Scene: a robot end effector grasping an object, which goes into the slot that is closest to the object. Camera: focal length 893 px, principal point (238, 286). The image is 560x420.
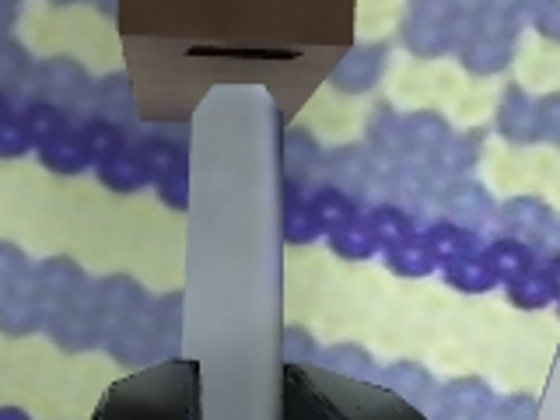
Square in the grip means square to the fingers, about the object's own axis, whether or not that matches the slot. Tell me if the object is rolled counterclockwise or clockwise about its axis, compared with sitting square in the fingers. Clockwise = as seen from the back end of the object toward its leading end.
Counterclockwise
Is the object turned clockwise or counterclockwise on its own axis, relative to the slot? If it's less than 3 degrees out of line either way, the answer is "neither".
Counterclockwise
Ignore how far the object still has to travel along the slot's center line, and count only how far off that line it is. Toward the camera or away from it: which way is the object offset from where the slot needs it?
Away
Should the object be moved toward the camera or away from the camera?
toward the camera
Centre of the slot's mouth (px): (243, 53)
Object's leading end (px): (238, 87)
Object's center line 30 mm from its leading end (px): (231, 343)
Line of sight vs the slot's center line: 77 degrees
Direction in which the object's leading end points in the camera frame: [0.03, -1.00, 0.09]
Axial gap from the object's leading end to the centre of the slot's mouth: 0.003 m
